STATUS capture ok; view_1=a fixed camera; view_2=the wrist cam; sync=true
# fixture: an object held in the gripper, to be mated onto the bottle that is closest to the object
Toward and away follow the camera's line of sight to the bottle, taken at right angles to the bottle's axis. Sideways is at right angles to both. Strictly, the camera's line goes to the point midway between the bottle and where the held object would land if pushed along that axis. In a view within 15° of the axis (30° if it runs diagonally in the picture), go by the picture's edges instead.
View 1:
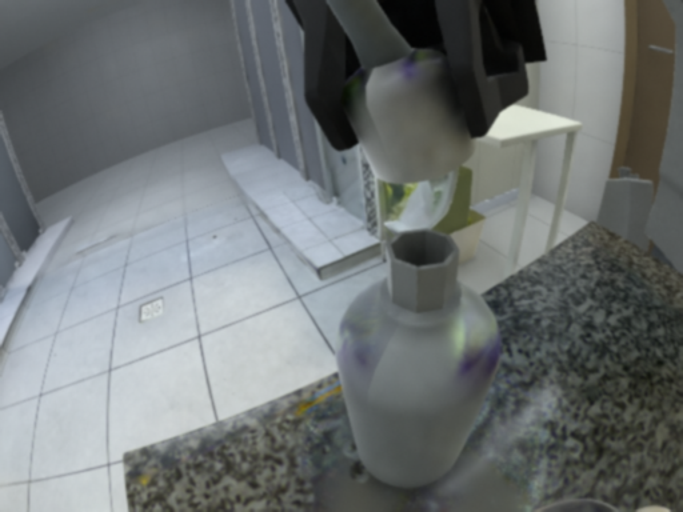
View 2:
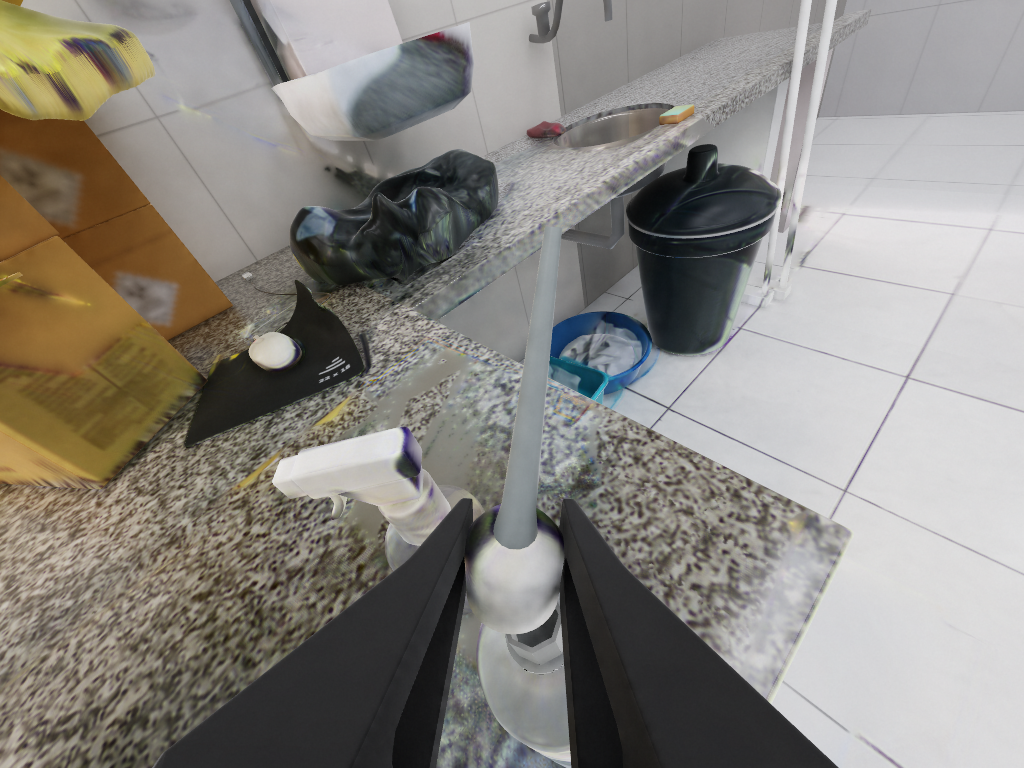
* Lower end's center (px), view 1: (423, 152)
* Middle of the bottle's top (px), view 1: (422, 247)
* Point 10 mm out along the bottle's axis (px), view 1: (422, 213)
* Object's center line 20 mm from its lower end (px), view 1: (393, 71)
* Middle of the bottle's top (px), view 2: (531, 615)
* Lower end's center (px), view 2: (512, 585)
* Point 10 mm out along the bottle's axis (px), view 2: (525, 604)
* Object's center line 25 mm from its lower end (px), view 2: (515, 525)
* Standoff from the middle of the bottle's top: 26 mm
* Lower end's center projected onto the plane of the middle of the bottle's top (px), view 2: (530, 617)
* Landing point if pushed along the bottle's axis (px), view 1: (423, 246)
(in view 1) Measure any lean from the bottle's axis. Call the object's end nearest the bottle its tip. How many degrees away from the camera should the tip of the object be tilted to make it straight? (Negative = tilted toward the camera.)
-10°
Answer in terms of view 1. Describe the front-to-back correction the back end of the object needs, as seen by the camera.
Leaning away from the camera
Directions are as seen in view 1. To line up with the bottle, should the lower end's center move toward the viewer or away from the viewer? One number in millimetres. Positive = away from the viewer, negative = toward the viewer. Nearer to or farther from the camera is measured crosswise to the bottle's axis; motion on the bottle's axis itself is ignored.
0
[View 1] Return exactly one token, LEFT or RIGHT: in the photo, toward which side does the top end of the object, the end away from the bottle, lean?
LEFT
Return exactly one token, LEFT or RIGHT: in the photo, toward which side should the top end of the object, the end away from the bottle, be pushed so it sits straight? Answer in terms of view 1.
RIGHT
